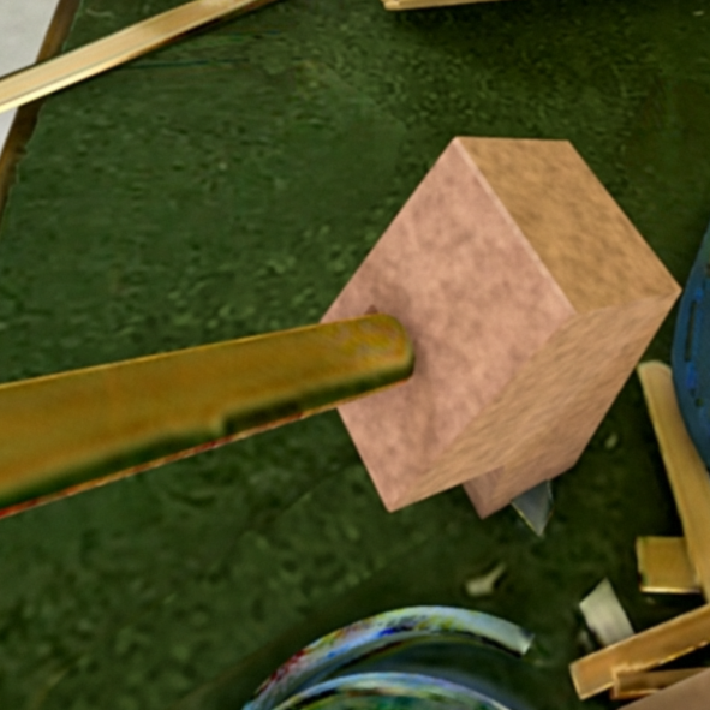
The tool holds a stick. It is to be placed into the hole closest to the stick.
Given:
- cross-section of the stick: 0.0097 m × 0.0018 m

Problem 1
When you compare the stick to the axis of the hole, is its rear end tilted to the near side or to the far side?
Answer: Near side
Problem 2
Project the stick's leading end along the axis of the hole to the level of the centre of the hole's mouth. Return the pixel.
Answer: (423, 340)
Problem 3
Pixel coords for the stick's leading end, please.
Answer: (408, 343)
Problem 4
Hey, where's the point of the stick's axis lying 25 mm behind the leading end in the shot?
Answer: (272, 379)
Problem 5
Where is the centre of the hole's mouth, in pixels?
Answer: (384, 341)
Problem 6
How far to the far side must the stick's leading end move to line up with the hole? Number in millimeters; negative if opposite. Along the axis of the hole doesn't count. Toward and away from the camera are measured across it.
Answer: 8.1
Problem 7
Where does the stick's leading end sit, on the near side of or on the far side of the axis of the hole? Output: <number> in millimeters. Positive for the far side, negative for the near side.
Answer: -8.1
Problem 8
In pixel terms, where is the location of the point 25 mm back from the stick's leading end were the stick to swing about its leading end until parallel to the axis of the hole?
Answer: (237, 381)
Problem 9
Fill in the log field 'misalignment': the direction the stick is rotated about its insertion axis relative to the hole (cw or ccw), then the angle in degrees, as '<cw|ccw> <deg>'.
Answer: cw 17
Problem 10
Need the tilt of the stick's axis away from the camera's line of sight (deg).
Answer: 36
